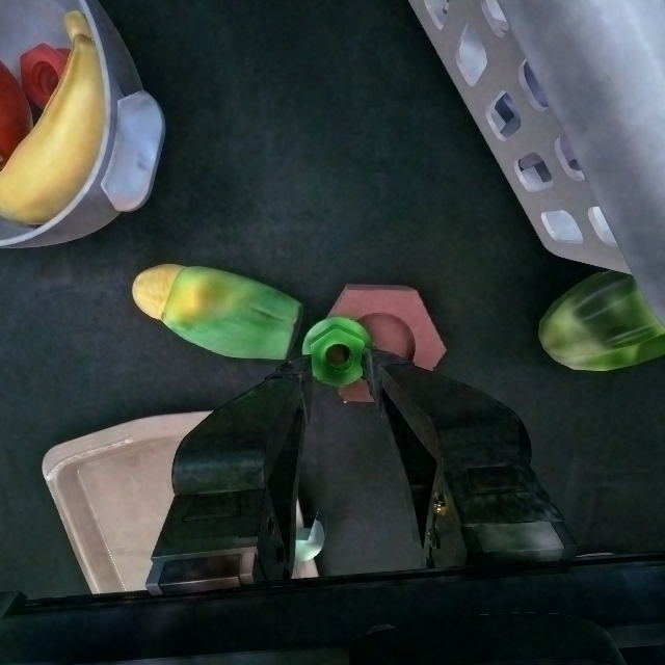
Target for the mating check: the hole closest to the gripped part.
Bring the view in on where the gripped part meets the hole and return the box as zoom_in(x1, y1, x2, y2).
zoom_in(210, 270, 470, 530)
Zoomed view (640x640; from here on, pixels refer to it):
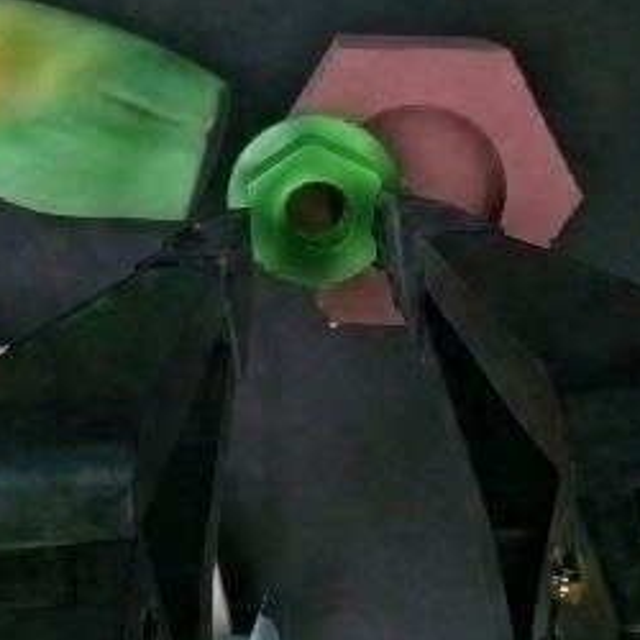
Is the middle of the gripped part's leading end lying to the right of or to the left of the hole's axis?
Left
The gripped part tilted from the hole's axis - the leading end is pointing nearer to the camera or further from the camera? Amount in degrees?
Further, 2 degrees
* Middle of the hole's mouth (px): (416,192)
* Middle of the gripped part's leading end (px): (314,200)
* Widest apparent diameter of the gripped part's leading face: 174 px
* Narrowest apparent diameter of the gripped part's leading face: 168 px
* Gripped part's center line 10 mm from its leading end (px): (315,213)
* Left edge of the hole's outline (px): (327,202)
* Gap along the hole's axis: 1 mm
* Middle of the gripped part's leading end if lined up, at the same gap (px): (416,194)
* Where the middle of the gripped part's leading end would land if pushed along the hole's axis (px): (314,198)
